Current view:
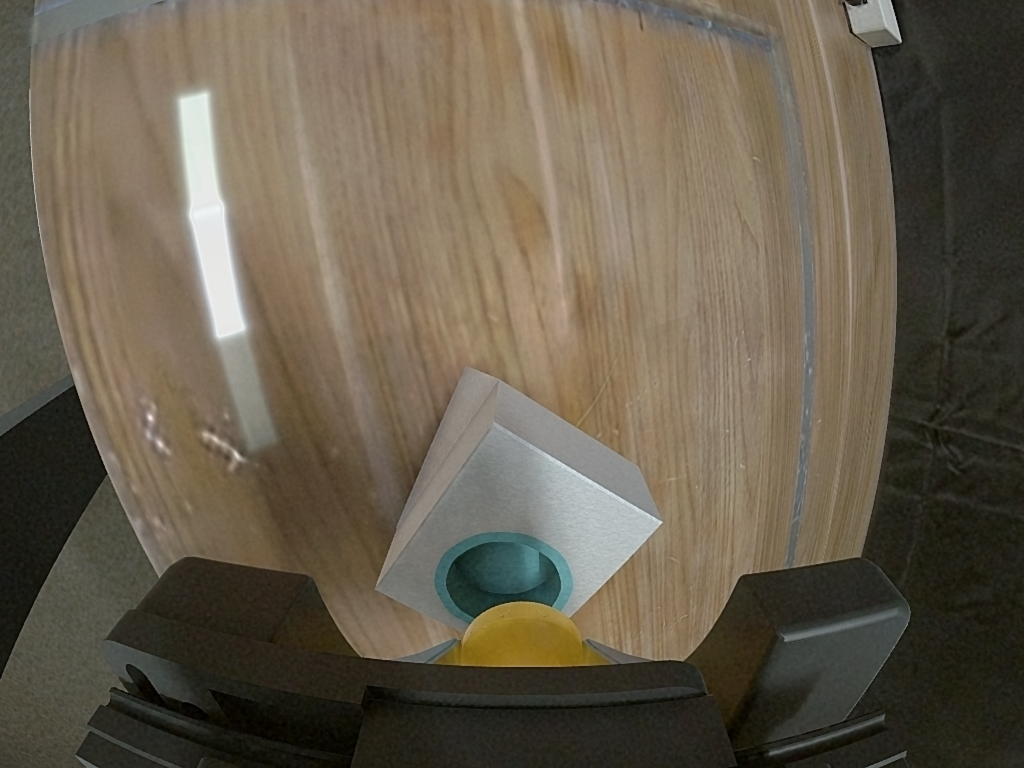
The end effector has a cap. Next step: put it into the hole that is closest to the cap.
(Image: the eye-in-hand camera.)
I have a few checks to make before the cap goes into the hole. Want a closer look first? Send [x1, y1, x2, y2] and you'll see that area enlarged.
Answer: [340, 460, 600, 720]
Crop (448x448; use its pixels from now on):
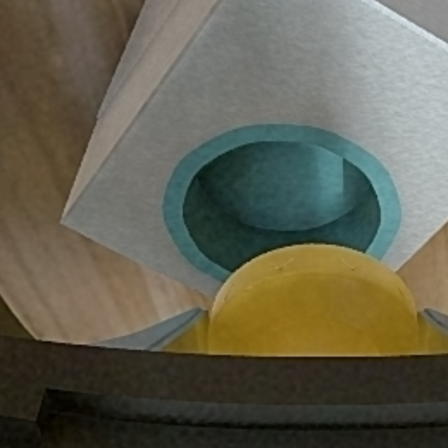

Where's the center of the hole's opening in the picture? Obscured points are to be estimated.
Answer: (281, 217)

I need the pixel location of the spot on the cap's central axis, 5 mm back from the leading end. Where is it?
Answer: (314, 343)

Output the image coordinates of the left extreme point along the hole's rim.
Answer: (182, 213)

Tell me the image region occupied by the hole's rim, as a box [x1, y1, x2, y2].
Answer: [182, 141, 381, 283]

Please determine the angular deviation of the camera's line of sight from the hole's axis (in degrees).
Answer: 42°

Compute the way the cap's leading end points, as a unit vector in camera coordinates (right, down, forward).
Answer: [0.02, -0.10, 0.99]

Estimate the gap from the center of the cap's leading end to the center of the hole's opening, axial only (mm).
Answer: 25.2 mm

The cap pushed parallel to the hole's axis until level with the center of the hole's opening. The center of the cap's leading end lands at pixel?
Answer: (314, 242)

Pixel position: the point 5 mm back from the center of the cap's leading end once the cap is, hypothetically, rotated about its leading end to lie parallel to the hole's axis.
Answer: (314, 347)

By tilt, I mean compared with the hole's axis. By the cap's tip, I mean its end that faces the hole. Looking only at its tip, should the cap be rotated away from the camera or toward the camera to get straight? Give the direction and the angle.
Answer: Toward the camera, 13°

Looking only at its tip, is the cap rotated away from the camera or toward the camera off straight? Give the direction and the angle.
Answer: Away from the camera, 13°

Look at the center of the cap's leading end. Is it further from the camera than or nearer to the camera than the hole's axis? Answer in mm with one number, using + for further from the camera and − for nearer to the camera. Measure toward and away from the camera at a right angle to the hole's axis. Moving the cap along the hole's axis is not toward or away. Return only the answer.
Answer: 7.3

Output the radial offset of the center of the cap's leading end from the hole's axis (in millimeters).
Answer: 10.2 mm
